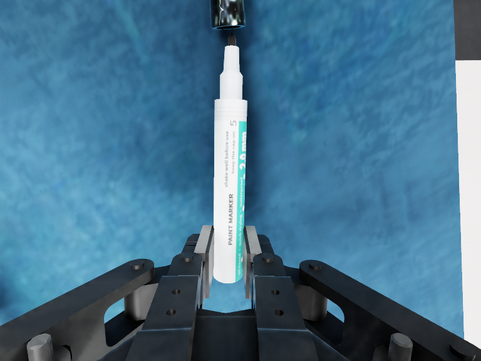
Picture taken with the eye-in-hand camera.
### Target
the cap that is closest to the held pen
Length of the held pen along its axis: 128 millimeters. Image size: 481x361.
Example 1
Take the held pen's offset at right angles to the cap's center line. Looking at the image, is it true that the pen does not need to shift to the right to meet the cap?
Yes
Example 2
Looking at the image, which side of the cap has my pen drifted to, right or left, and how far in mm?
Right, 1.5 mm
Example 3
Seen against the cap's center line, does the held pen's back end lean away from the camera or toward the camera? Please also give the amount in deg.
13° toward
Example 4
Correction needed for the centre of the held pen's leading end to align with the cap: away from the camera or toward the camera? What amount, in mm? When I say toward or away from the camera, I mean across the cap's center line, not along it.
Unclear from this view: probably between 10.0 mm toward and 7.0 mm away. A closer look or another angle would help.
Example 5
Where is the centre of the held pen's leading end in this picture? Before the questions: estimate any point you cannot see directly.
[232, 33]
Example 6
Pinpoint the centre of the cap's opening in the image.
[228, 27]
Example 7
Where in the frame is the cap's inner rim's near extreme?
[228, 25]
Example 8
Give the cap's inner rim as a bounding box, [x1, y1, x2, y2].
[216, 25, 240, 29]
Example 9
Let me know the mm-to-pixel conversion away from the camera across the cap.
0.3
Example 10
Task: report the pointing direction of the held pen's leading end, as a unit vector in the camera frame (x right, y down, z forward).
[0.02, -0.98, -0.17]
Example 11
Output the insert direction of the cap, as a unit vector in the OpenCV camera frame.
[-0.07, -0.92, -0.40]
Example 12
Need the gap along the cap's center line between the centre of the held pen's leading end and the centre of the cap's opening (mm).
2.4
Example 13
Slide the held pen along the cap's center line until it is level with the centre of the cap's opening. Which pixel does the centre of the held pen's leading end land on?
[231, 27]
